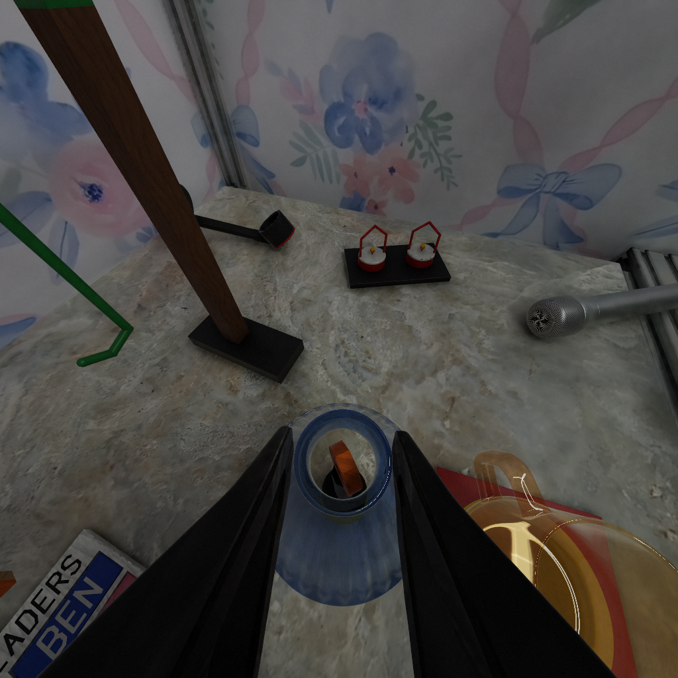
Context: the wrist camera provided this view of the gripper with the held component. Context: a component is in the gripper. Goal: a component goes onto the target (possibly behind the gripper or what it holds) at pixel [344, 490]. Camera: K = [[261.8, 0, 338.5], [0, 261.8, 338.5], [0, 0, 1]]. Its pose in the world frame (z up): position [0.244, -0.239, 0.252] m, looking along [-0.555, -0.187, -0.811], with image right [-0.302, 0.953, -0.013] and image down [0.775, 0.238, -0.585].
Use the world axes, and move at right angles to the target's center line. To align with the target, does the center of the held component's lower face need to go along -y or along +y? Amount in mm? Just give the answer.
+y, 2 mm
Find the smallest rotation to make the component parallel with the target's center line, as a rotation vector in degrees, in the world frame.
[1, -1, 0]
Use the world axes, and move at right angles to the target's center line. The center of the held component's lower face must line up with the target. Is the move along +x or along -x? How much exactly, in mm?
0 mm
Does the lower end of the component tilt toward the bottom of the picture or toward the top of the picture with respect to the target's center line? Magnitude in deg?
Up, 1°
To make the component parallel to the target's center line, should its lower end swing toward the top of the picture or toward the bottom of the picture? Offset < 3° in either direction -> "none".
none
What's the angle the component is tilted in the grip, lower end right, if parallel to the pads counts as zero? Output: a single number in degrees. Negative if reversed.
0
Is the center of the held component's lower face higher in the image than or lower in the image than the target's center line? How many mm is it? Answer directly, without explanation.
0 mm
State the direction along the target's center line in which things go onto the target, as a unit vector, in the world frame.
[0.00, 0.00, -1.00]
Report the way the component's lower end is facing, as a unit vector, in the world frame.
[-0.01, -0.01, -1.00]
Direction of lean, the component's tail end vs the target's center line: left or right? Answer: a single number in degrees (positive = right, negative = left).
1
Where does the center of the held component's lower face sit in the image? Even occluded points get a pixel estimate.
[341, 485]
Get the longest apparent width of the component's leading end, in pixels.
202 px
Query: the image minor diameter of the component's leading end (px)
173 px
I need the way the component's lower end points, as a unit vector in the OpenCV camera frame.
[0.00, 0.57, 0.82]
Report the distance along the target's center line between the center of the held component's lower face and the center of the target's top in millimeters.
Hard to tell from nearly end-on: probably 8 to 28 mm. A side view would settle it.
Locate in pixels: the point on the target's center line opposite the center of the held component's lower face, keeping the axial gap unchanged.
[344, 485]
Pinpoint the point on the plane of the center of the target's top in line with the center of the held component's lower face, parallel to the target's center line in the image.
[341, 490]
